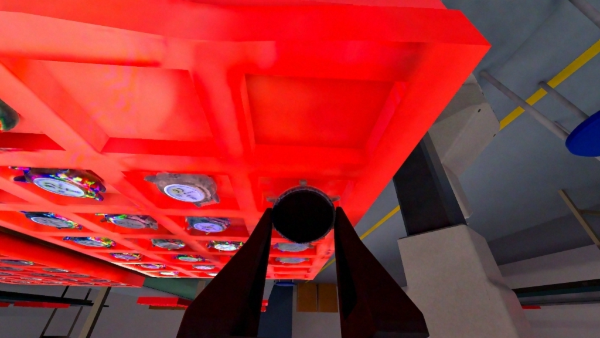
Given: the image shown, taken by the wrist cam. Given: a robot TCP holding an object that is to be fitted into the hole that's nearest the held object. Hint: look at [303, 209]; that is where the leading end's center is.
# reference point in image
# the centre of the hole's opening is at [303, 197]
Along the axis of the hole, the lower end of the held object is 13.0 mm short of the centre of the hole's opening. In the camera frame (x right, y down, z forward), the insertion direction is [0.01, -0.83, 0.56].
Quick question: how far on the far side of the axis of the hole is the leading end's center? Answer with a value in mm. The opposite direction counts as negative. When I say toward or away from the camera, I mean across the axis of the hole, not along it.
-6.2

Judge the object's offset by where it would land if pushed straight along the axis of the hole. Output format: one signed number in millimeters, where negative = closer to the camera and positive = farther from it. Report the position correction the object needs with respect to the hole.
6.2

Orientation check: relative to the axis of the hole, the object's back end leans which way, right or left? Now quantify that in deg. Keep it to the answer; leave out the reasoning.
right, 1°
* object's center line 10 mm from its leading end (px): [303, 217]
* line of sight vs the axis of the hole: 63°
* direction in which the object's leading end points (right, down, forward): [-0.01, -0.30, 0.96]
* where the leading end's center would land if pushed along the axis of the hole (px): [303, 193]
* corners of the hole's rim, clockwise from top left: [254, 176], [358, 180], [340, 213], [262, 210]

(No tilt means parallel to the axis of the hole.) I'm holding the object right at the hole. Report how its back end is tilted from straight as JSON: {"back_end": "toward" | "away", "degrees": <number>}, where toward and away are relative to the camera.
{"back_end": "toward", "degrees": 39}

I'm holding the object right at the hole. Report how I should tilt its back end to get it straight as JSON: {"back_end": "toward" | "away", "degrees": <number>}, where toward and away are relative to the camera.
{"back_end": "away", "degrees": 39}
